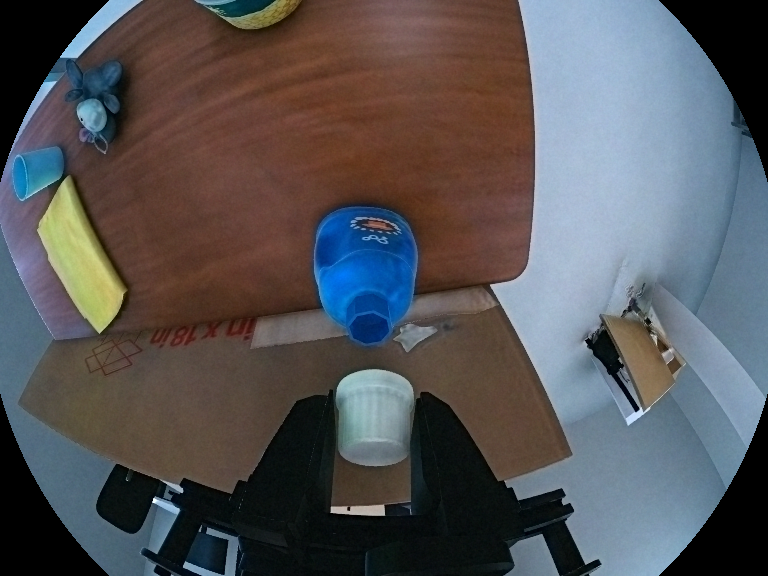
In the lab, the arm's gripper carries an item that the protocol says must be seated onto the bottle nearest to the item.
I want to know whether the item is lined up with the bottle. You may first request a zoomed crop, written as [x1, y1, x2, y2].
[280, 260, 510, 490]
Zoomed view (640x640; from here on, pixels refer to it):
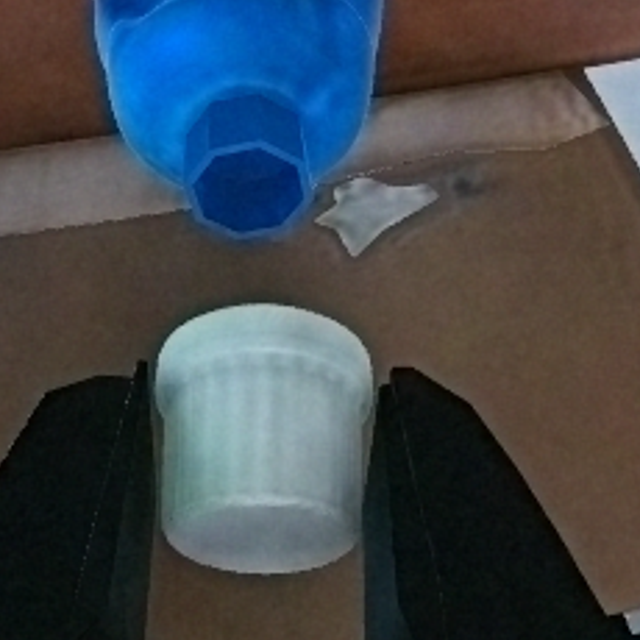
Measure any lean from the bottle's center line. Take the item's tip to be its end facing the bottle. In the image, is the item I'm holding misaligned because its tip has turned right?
Yes
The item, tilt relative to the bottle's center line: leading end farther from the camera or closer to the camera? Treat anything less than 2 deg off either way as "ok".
ok
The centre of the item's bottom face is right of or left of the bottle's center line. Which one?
right
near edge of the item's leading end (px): [260, 298]
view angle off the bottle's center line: 41 deg
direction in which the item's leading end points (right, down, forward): [-0.01, -0.53, 0.85]
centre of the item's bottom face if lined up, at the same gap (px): [257, 370]
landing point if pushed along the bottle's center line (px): [254, 189]
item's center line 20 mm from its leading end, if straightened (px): [273, 512]
